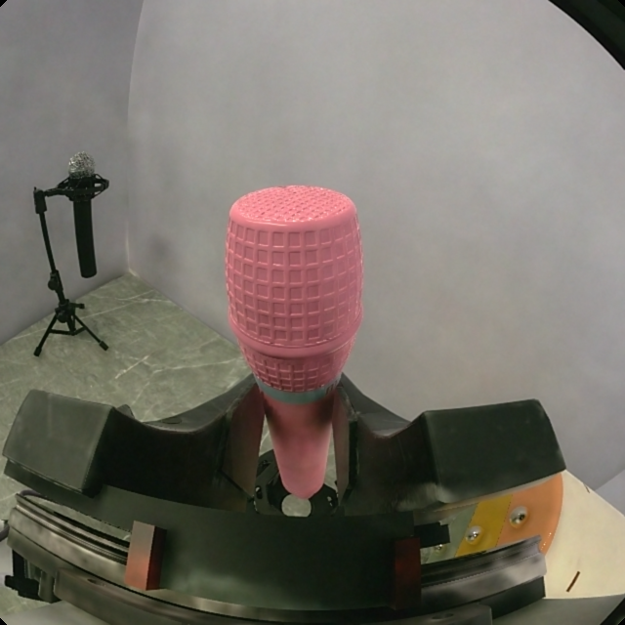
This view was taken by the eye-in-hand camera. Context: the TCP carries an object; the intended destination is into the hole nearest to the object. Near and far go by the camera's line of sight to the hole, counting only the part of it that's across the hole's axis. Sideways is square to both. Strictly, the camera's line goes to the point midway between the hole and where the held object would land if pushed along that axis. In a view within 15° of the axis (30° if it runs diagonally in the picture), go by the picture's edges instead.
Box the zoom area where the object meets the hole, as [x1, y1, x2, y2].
[260, 430, 360, 530]
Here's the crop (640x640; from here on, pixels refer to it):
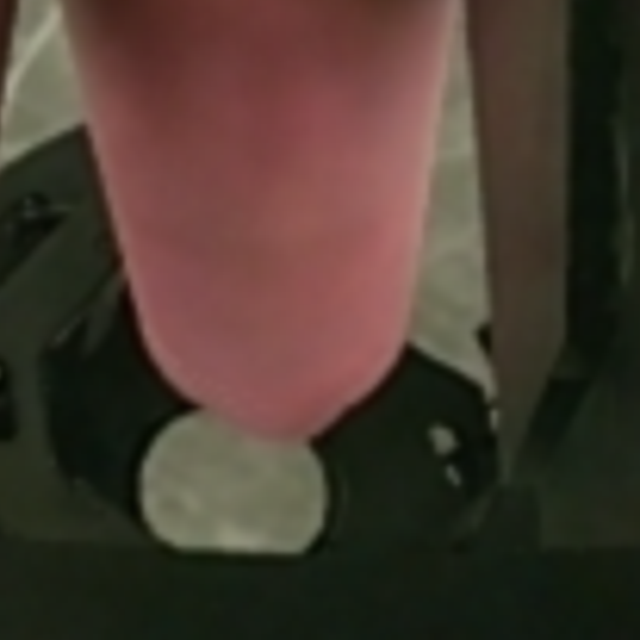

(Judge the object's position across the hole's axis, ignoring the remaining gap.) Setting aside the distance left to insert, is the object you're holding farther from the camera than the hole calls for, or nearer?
Farther

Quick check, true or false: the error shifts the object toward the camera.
False

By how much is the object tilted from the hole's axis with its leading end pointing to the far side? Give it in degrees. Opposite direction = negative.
7

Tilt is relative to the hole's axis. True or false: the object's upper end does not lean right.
true

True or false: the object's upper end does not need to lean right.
false
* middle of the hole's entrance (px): [235, 485]
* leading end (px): [279, 391]
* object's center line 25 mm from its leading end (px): [276, 333]
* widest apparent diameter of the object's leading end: 125 px
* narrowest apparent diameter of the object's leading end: 110 px
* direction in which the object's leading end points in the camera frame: [-0.01, 0.78, 0.63]
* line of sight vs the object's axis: 17°
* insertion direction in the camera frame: [-0.22, 0.77, 0.61]
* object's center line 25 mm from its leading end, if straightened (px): [317, 334]
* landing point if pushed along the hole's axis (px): [244, 441]
